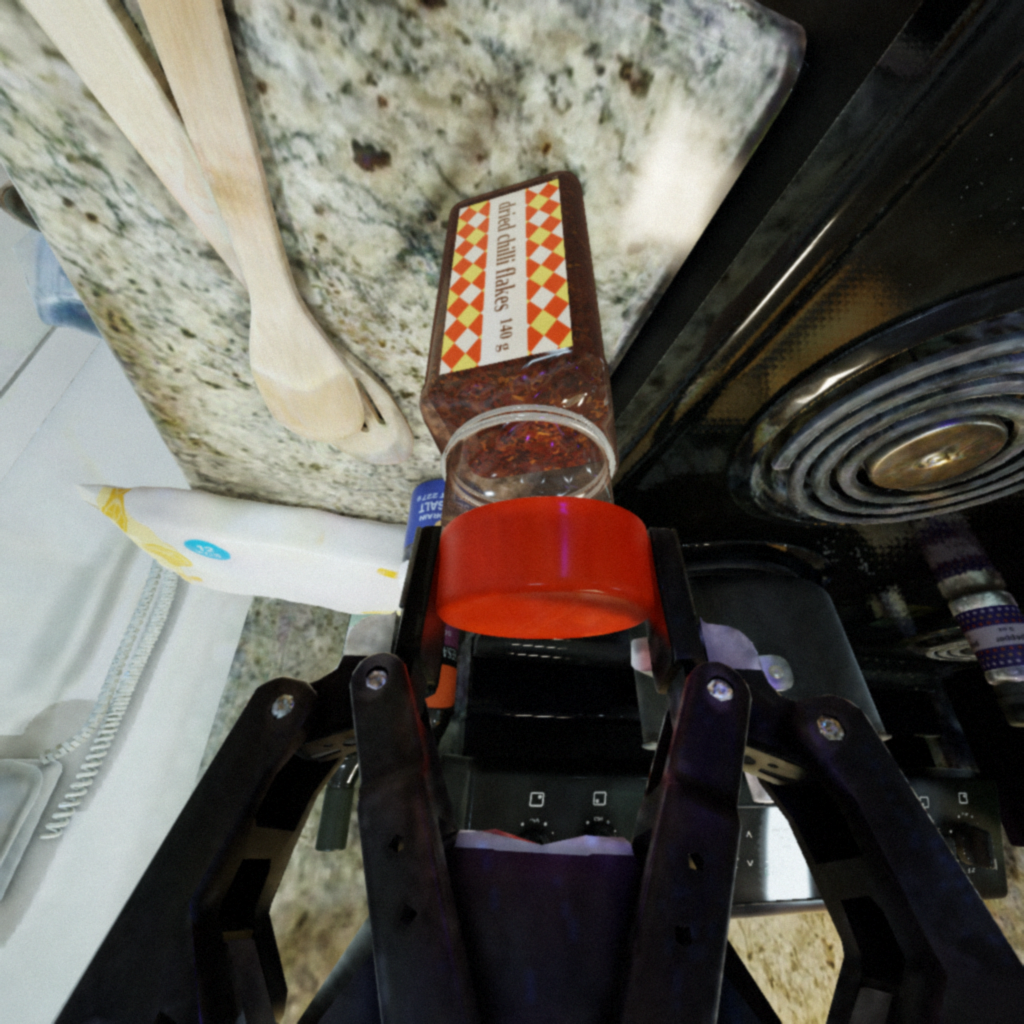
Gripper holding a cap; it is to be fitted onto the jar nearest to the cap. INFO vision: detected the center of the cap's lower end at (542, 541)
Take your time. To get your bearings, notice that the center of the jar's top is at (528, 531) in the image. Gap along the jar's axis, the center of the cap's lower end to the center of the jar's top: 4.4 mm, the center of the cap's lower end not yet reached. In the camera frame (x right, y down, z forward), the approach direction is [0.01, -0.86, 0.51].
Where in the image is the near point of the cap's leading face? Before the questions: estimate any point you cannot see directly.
(542, 492)

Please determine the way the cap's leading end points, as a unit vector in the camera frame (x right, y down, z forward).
[0.01, -0.90, 0.44]

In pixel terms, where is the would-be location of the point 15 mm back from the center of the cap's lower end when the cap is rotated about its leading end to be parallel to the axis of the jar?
(543, 592)

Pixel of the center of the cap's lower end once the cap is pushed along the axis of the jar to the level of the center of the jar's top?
(541, 527)

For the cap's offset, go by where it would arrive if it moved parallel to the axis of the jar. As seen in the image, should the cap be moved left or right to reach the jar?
Left

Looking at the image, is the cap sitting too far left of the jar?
No

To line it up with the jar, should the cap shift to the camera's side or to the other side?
the other side

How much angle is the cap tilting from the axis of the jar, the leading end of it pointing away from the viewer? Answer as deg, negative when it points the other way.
-4

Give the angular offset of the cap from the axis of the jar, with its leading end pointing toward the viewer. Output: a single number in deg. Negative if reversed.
4
